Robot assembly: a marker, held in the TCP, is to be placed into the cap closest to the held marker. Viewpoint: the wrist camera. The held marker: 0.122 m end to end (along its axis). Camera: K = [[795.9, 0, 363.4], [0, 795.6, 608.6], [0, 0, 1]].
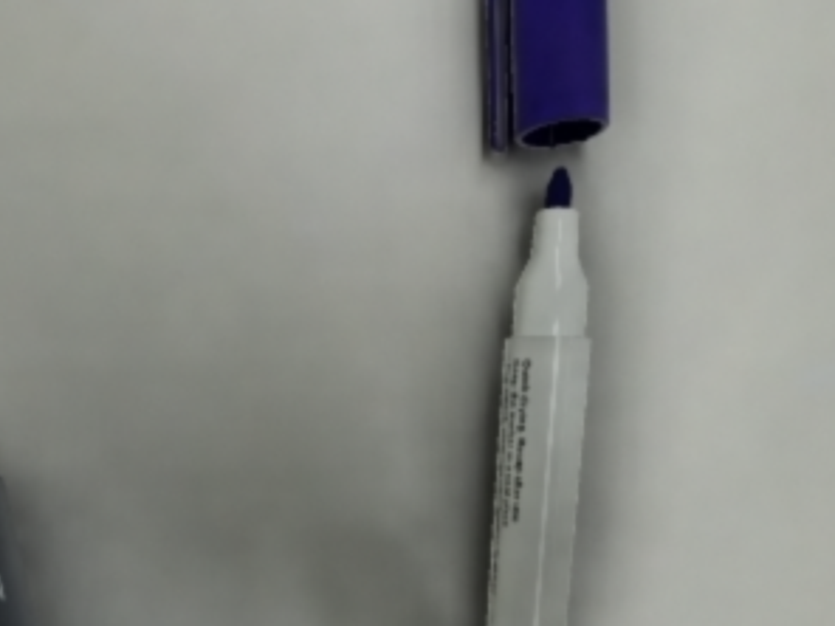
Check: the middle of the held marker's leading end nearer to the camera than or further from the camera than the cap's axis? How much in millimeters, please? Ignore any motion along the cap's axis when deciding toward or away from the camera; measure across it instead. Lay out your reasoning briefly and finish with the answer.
Leading end at [560, 166], cap at [561, 133]
Gap along the axis ≈ 5.0 mm
Pushed straight in, it lands at [560, 134]
Its miss has a component of 0.4 px further from the camera
Scale that way ≈ 1.78 px/mm
Offset = 0.4 / 1.78 = 0.2 mm
Answer: Further, 0.2 mm
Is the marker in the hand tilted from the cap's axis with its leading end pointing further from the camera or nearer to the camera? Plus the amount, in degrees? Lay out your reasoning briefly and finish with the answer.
If it were straight, the marker would be seen about 77° from end-on
It's seen about 72° from end-on
Its tail end leans 77 - 72 = 5° nearer to the camera, so its leading end points further from the camera
Answer: Further, 5°
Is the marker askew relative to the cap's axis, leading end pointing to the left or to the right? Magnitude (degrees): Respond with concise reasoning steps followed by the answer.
Leading end at [560, 166]
50 mm back along its center line: [538, 462]
If it were straight, that would be at [568, 461]
The difference has a component of 29.9 px to the left
At about 5.56 px/mm, that's 29.9 / 5.56 = 5.4 mm
Its tail end leans asin(5.4 / 50) = 6° that way, so its leading end points to the right
Answer: Right, 6°
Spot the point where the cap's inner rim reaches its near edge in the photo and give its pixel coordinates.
[561, 121]
